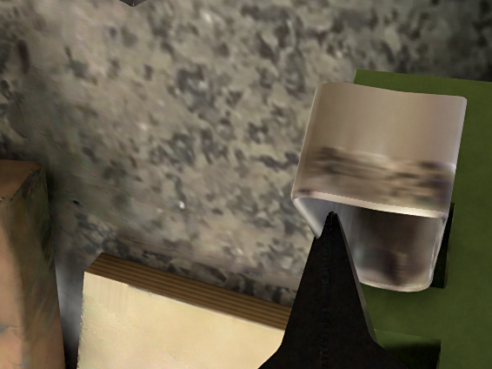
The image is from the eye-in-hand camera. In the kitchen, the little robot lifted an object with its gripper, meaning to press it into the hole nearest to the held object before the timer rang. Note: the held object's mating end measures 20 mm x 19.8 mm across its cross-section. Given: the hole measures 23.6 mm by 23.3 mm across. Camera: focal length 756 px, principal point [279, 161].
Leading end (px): [394, 246]
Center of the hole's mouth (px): [399, 237]
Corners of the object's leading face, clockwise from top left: [381, 200], [423, 207], [408, 293], [364, 285]
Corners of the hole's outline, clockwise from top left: [356, 190], [455, 202], [446, 289], [340, 273]
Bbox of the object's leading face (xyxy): [364, 200, 423, 293]
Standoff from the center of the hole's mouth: 7.1 mm
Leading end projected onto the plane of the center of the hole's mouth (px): [393, 262]
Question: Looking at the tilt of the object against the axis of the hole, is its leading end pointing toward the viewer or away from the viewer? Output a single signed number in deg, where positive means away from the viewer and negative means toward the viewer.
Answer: 16.0
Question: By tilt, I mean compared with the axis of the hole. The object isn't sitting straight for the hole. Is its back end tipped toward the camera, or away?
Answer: Toward
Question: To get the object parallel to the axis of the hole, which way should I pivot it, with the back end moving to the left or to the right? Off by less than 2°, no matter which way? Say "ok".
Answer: Right
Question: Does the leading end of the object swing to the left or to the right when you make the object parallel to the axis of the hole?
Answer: Left
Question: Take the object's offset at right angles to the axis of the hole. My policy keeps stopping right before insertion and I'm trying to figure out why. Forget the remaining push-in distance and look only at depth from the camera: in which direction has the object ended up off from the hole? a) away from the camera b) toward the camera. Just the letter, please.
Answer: b
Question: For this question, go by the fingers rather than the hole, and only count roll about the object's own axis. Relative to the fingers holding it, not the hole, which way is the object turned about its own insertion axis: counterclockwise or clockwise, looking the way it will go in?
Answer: Clockwise
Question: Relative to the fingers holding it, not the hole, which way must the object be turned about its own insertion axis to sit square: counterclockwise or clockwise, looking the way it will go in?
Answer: Counterclockwise
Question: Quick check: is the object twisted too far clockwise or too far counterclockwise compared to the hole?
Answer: clockwise
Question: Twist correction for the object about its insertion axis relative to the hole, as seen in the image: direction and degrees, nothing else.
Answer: counterclockwise 3.0°
